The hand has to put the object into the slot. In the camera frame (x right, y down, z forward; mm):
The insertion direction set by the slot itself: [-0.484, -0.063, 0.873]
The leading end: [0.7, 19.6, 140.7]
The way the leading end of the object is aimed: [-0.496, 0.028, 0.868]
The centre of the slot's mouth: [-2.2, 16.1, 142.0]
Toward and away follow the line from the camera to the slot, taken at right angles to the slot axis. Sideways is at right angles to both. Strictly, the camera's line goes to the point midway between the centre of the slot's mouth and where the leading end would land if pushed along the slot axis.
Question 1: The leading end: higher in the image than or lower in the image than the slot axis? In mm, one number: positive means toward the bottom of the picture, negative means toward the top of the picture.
2.5
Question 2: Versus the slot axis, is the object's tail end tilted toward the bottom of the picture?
No
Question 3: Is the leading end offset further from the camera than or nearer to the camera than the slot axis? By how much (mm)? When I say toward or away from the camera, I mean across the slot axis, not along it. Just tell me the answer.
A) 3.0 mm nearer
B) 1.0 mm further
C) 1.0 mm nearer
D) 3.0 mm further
D
